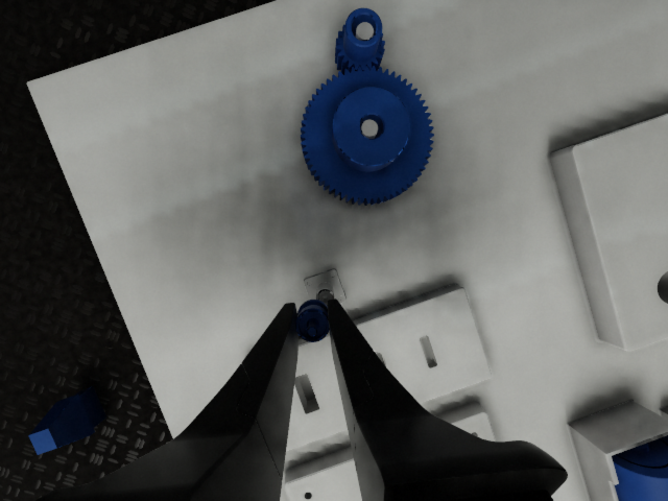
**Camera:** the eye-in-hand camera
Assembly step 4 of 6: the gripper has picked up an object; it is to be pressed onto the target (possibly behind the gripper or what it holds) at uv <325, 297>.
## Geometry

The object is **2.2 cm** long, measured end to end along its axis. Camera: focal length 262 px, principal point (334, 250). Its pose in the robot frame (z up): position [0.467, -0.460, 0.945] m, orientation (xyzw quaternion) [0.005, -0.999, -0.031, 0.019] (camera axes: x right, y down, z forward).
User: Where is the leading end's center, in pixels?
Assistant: (313, 315)
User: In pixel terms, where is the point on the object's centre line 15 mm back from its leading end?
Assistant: (312, 325)
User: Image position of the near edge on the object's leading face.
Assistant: (314, 298)
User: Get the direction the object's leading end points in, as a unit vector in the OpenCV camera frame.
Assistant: [-0.05, -0.03, 1.00]
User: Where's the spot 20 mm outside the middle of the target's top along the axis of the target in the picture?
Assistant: (325, 310)
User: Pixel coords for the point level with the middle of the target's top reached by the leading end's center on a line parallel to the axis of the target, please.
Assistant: (314, 314)
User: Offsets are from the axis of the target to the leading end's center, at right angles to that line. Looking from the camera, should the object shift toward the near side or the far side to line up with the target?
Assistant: Near side
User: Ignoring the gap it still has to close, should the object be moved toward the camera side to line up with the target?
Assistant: Yes
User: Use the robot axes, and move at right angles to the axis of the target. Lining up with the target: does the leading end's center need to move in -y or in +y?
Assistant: -y
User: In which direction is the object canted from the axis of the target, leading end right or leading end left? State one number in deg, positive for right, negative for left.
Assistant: 0
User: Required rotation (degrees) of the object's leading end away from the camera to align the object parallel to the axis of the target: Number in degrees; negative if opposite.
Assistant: -2
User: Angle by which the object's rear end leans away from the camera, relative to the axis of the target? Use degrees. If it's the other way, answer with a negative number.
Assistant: -2
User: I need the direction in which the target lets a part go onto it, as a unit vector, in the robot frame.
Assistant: [0.00, 0.00, -1.00]
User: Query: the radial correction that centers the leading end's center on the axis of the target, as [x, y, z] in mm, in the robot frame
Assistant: [-5.0, -7.9, 0.0]
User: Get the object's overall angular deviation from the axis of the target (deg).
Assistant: 2
